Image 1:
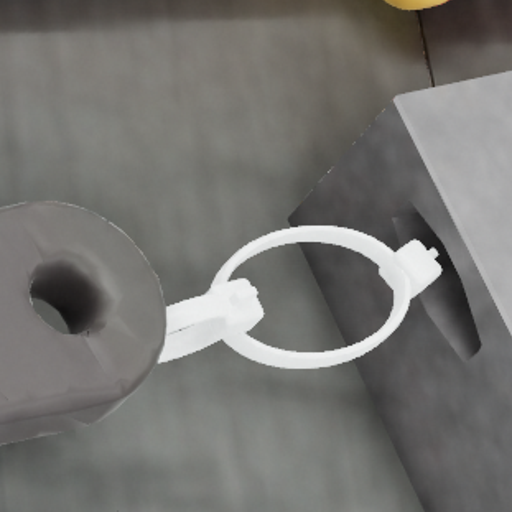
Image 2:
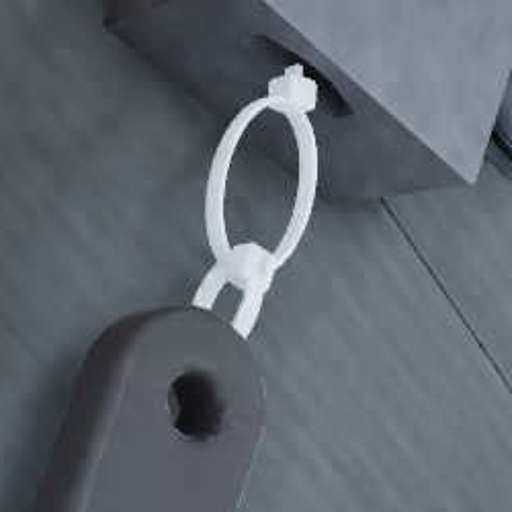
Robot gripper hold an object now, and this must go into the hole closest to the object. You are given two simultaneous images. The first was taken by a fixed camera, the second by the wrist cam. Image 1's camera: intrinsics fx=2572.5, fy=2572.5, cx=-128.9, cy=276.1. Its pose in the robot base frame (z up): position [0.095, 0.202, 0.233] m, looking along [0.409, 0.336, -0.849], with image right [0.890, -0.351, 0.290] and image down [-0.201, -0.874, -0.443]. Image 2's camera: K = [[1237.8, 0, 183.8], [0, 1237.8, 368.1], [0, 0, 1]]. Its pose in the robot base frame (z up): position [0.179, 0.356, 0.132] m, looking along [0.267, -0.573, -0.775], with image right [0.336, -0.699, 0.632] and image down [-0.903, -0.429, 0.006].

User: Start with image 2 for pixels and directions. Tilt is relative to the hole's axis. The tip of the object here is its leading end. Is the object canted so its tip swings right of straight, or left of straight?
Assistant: Left
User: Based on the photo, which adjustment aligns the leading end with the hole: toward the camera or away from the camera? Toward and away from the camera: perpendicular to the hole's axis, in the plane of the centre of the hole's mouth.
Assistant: away
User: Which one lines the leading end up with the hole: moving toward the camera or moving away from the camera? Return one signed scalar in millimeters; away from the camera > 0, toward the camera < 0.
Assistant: 2
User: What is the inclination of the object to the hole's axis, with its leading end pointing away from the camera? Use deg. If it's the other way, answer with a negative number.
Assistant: 2
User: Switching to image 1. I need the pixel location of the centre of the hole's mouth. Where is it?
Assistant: (436, 280)
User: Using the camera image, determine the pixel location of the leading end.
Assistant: (436, 265)
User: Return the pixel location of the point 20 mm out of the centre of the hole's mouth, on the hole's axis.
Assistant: (279, 320)
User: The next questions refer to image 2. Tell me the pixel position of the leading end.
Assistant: (300, 71)
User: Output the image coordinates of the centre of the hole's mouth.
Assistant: (299, 78)
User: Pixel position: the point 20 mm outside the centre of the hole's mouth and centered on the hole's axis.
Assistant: (248, 215)
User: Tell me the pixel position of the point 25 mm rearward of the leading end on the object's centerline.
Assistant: (242, 246)
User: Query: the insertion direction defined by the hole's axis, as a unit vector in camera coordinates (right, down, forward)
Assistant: [0.34, -0.90, 0.27]
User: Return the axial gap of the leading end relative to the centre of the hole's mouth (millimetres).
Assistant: 0 mm
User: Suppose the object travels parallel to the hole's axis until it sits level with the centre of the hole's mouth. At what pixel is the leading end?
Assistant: (300, 70)
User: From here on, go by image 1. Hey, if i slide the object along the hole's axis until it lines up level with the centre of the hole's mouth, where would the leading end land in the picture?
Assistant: (437, 265)
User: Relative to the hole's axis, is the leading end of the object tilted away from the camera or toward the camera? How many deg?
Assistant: away, 2°
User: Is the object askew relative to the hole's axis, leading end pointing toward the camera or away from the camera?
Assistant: away
